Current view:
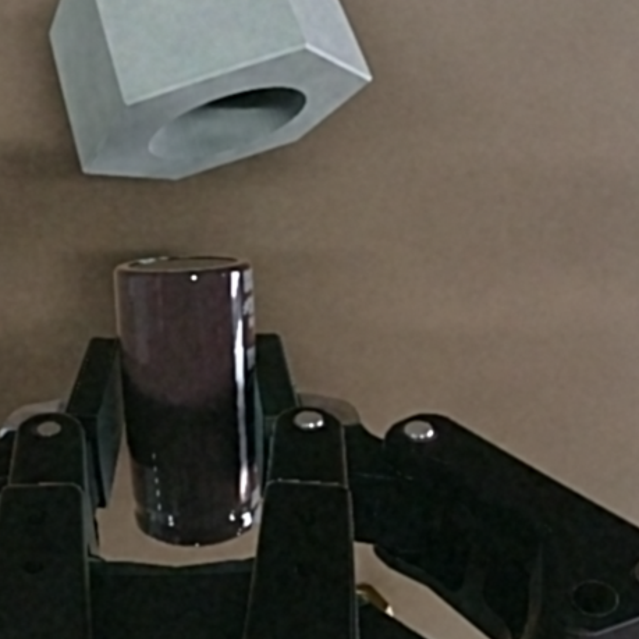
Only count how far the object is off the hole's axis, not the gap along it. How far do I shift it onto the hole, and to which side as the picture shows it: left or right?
16.9 mm to the right

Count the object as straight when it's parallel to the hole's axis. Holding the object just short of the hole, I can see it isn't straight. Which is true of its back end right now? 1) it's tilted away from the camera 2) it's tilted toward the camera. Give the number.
1

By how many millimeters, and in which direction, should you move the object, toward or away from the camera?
21.7 mm toward the camera

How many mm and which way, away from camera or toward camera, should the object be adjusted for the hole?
21.7 mm toward the camera.

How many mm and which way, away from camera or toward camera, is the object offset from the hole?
21.7 mm away from the camera.

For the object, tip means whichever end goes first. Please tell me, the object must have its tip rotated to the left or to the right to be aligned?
To the left.

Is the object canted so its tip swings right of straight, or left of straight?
Right

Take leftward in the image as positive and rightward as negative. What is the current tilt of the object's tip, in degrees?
-15°
